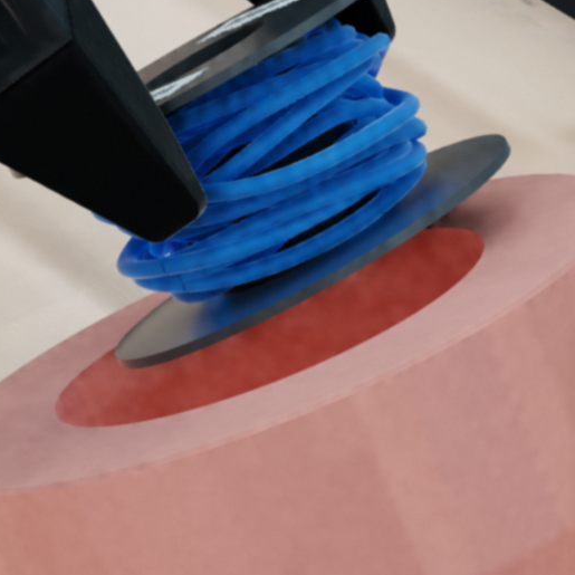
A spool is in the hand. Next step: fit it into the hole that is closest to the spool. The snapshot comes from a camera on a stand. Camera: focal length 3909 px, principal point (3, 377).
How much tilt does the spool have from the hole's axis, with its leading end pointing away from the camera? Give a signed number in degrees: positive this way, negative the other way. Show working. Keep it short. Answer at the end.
Leading end at (313, 255)
30 mm back along its center line: (222, 92)
If it were straight, that would be at (244, 83)
The difference has a component of 2.1 px farther from the camera
At about 1.07 px/mm, that's 2.1 / 1.07 = 2.0 mm
Its tail end leans asin(2.0 / 30) = 4° that way, so its leading end points closer to the camera
=> -4
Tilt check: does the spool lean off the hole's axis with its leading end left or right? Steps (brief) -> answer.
Leading end at (313, 255)
30 mm back along its center line: (222, 92)
If it were straight, that would be at (244, 83)
The difference has a component of 23.8 px left
At about 6.33 px/mm, that's 23.8 / 6.33 = 3.8 mm
Its tail end leans asin(3.8 / 30) = 7° that way, so its leading end points right
=> right
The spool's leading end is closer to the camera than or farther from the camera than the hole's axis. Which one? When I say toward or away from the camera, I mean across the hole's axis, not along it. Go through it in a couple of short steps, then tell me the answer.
Leading end at (313, 255), hole at (267, 324)
Gap along the axis ≈ 5.1 mm
Pushed straight in, it lands at (325, 283)
Its miss has a component of 16.6 px farther from the camera
Scale that way ≈ 1.42 px/mm
Offset = 16.6 / 1.42 = 11.7 mm
=> farther
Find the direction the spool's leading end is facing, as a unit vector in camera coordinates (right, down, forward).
[0.49, 0.86, 0.14]
